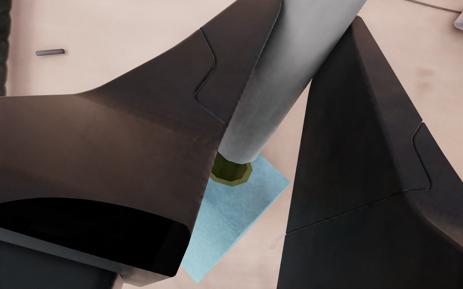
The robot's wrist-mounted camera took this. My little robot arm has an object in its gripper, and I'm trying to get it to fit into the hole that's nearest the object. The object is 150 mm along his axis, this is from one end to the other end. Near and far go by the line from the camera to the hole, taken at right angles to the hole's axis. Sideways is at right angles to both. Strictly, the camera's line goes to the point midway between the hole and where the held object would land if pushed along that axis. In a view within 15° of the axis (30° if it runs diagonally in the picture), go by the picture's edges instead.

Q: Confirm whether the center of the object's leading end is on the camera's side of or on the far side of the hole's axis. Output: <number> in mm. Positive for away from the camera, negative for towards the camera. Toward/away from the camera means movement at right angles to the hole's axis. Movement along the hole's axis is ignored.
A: -3
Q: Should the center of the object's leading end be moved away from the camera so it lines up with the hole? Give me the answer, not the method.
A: Yes
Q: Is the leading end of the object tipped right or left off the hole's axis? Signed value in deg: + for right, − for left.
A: -1
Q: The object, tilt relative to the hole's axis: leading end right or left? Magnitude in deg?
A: Left, 1 degree
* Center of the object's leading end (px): (233, 148)
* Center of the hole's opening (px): (225, 161)
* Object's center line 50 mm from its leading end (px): (311, 17)
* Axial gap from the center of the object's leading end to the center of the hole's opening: 11 mm
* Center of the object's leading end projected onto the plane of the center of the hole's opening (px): (223, 166)
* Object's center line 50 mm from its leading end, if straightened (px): (310, 15)
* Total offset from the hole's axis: 3 mm
